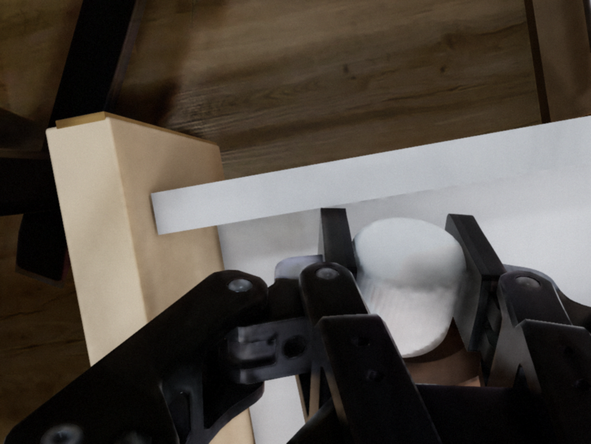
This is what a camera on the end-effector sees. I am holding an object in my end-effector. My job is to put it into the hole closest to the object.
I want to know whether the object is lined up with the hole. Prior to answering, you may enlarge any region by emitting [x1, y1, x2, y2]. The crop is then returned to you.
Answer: [260, 194, 510, 444]
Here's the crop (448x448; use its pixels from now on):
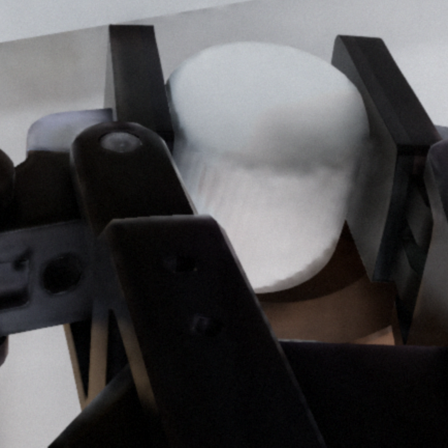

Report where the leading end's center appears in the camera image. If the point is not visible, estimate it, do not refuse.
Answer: (239, 214)

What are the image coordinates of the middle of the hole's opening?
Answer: (283, 227)

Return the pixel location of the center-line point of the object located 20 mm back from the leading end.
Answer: (257, 117)

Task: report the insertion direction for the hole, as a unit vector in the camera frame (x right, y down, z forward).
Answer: [0.21, 0.85, 0.48]

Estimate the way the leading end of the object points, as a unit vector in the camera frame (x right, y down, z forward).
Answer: [-0.03, 0.80, 0.60]

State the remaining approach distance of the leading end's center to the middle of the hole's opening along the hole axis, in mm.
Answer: 4.5 mm

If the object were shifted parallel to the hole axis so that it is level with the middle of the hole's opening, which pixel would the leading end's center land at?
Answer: (242, 236)

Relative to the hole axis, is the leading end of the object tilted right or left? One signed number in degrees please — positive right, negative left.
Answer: -14

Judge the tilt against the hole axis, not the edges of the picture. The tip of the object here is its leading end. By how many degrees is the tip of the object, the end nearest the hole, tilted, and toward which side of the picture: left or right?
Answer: 14° to the left

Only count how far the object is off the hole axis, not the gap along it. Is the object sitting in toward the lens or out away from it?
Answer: in

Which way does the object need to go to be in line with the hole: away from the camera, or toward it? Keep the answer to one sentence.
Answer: It needs to go away from the camera.

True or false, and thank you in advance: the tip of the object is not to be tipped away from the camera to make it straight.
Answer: True

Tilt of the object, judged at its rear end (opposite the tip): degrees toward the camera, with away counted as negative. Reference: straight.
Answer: 7°
